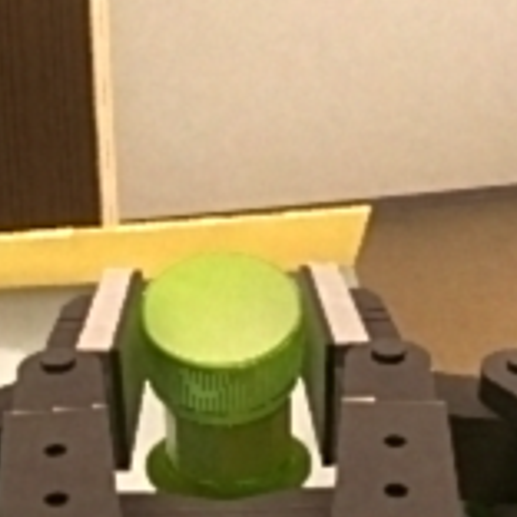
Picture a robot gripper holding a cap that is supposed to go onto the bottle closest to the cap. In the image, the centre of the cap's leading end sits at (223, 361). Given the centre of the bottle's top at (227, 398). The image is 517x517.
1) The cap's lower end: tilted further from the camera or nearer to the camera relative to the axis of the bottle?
Further

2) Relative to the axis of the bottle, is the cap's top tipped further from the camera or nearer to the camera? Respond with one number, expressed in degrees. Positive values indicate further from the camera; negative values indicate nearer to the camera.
-26.3
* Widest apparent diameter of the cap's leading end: 158 px
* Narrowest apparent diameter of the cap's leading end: 121 px
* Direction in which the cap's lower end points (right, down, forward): [0.04, 0.78, 0.62]
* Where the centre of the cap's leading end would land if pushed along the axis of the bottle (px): (224, 398)
